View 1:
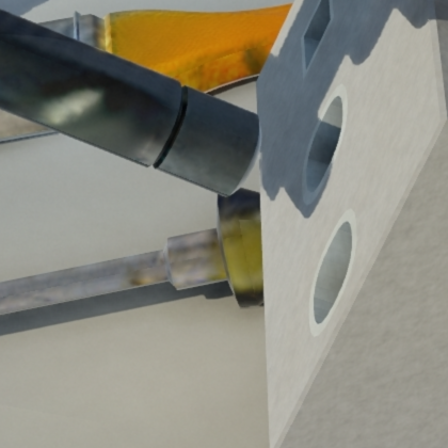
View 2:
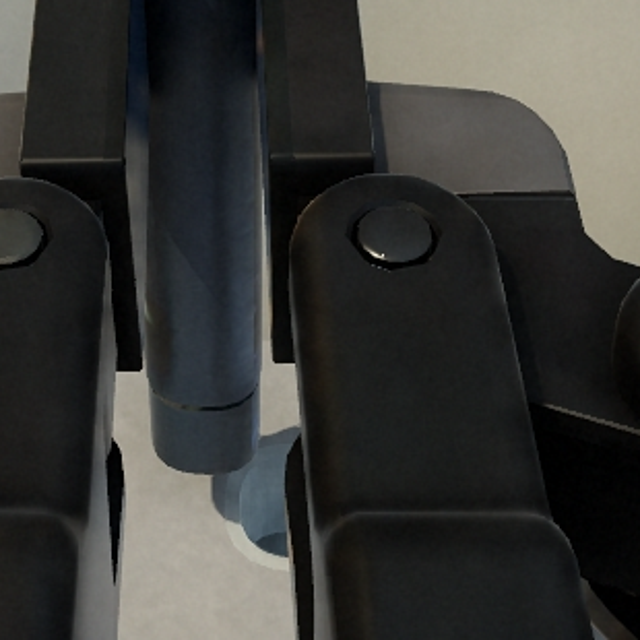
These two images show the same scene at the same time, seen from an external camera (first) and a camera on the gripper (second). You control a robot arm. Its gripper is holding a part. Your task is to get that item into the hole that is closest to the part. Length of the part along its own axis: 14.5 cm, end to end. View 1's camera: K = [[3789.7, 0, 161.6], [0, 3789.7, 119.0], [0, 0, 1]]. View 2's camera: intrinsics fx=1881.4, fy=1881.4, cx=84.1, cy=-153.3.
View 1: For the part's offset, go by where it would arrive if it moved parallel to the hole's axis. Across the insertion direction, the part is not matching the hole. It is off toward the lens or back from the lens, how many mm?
Toward the lens, 8.3 mm.
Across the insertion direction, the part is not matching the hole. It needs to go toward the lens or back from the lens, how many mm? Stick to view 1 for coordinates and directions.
Back from the lens, 8.3 mm.
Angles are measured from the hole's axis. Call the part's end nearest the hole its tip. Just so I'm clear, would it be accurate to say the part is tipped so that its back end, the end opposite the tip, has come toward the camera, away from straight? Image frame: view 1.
Yes
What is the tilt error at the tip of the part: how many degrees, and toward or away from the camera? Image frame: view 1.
2° away from the camera
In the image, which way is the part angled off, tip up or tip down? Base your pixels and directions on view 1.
Tip down
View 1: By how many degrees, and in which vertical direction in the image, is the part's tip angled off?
4° down
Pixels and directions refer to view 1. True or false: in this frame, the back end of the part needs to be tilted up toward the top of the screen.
False
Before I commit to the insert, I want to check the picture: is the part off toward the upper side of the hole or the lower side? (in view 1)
It's off toward the lower side in the picture.
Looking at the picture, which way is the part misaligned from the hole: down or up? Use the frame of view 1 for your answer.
Down
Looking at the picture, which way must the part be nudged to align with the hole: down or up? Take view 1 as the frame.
Up
